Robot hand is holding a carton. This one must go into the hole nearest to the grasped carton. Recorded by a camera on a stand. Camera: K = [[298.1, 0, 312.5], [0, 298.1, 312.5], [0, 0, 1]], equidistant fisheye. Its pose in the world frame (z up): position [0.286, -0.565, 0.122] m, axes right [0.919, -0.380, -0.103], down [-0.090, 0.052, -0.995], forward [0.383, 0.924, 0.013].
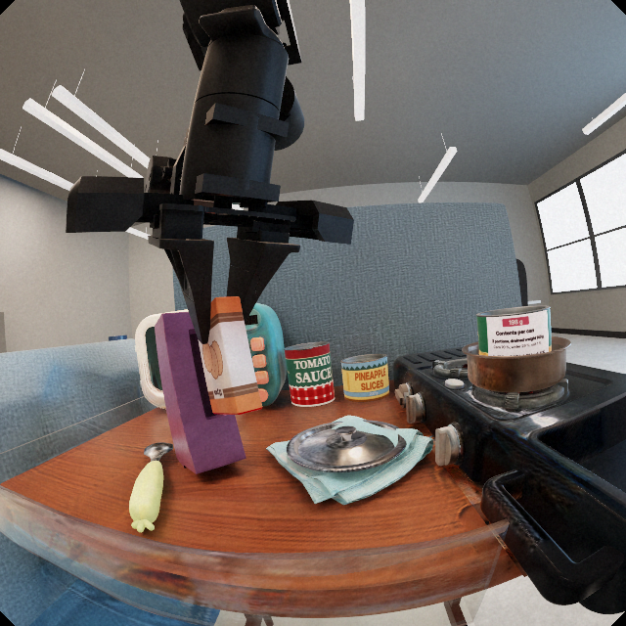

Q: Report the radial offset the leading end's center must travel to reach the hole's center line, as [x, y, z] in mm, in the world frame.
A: [0.7, -0.7, -4.4]
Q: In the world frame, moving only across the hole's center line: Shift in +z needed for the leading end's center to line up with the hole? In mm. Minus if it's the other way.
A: -4.4
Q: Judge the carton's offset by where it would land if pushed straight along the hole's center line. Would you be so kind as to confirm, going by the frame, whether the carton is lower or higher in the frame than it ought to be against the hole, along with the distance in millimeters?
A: Higher, 4.5 mm
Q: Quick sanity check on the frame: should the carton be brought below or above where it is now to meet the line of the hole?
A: Below
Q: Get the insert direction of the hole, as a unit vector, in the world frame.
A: [-0.30, 0.93, -0.20]
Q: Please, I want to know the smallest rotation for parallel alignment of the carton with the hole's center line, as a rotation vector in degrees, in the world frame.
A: [1, 0, 1]
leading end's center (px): (213, 364)
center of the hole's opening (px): (207, 372)
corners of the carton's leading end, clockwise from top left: (194, 318), (215, 316), (234, 409), (212, 414)
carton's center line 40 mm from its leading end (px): (232, 355)
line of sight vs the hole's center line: 19°
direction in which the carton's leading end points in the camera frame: [-0.59, 0.29, 0.75]
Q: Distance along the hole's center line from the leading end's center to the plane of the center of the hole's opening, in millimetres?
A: Can't tell exactly at this size: probably 8 to 33 mm. A closer look would settle it.
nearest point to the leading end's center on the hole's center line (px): (215, 370)
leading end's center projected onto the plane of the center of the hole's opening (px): (205, 367)
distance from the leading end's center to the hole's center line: 4.5 mm
